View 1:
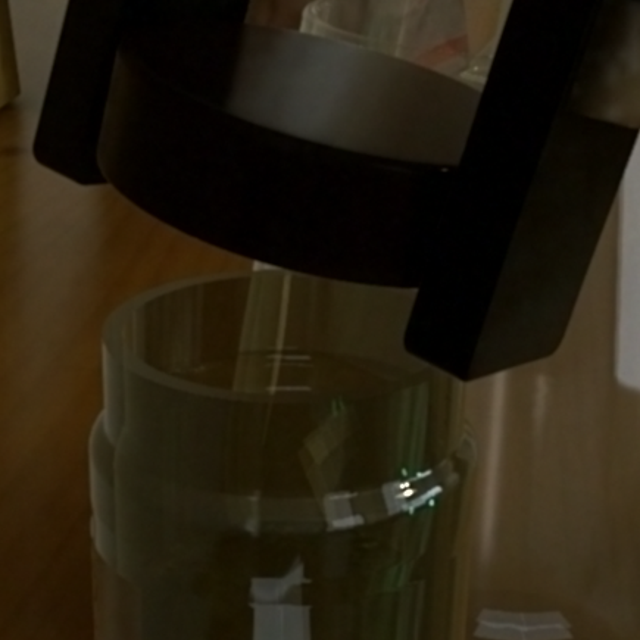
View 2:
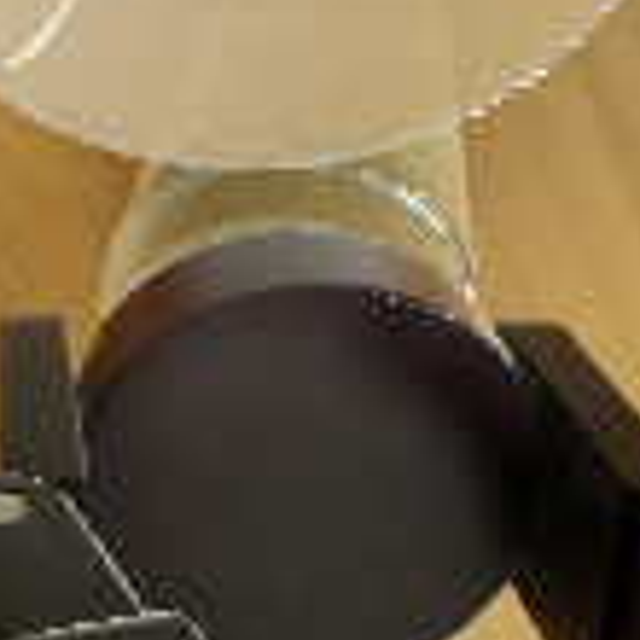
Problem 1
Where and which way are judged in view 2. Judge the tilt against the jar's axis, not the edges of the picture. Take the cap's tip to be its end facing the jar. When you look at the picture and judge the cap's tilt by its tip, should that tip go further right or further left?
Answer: The tip should go further right.

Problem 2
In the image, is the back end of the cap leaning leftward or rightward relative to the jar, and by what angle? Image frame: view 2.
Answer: Rightward, 11°

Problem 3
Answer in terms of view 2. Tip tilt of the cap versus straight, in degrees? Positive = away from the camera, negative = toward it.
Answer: +5°

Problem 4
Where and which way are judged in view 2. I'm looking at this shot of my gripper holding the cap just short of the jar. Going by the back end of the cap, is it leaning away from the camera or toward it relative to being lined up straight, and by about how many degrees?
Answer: Toward the camera, 5°

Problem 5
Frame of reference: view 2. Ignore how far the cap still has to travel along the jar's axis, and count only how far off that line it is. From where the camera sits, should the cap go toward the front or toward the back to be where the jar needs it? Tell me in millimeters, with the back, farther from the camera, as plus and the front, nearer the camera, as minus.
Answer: +3 mm

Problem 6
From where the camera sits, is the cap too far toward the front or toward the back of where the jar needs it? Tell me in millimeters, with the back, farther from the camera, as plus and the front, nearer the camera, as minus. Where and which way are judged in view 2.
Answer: -3 mm
